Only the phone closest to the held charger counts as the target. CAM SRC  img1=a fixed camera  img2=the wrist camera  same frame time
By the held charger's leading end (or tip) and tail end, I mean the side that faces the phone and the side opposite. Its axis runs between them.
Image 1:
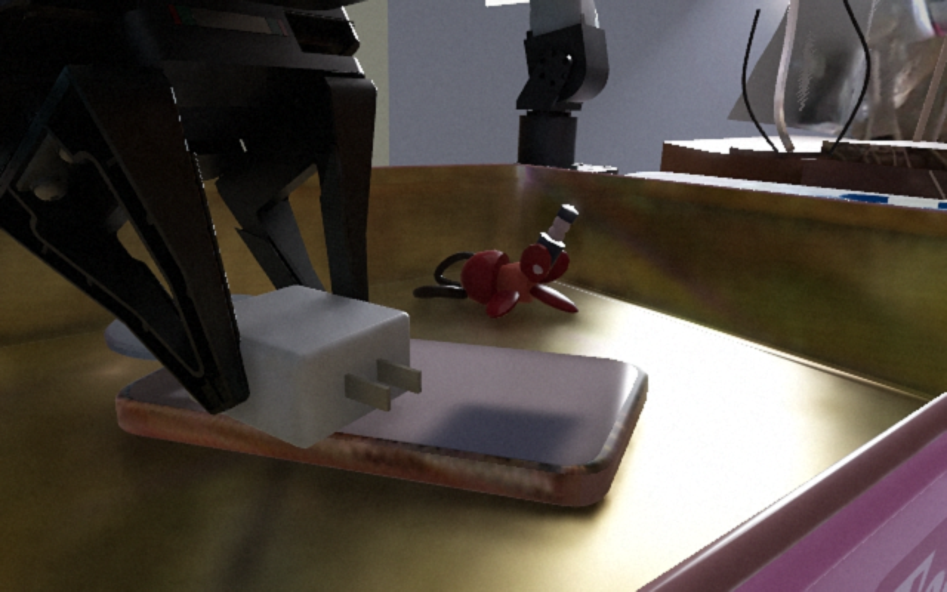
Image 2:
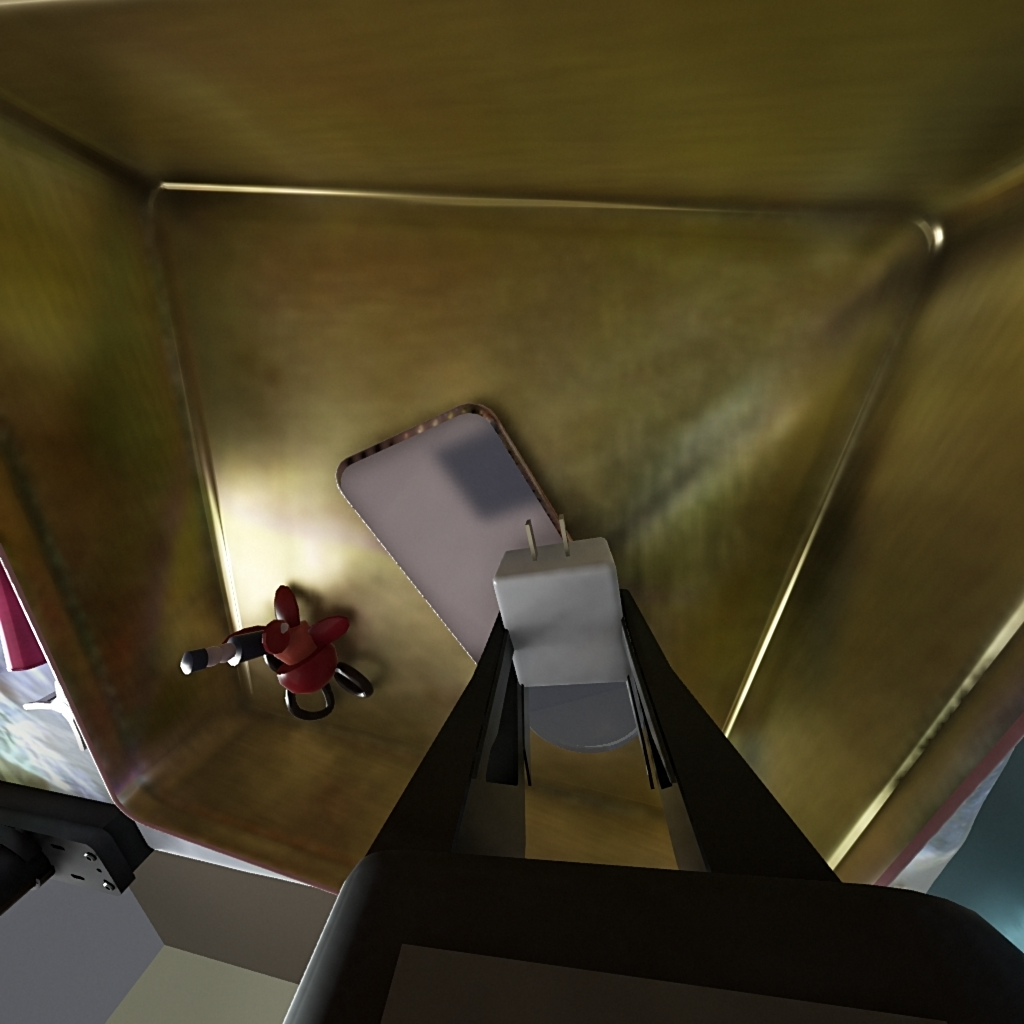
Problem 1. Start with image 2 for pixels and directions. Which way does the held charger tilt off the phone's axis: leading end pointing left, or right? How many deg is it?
Left, 1°
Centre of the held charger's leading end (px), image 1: (302,396)
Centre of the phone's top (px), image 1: (399,377)
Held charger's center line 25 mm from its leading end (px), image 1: (296,313)
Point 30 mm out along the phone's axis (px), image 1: (398,286)
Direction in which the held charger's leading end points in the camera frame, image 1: [-0.02, 0.95, 0.30]
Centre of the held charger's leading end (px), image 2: (562,594)
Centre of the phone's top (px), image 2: (490,577)
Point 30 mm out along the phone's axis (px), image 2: (471,618)
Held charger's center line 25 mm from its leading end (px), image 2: (562,632)
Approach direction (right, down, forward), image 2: [0.16, -0.29, 0.94]
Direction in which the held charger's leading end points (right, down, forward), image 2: [0.15, -0.29, 0.95]
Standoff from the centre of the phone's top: 2.1 mm
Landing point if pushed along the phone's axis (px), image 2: (562,591)
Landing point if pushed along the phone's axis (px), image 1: (302,403)
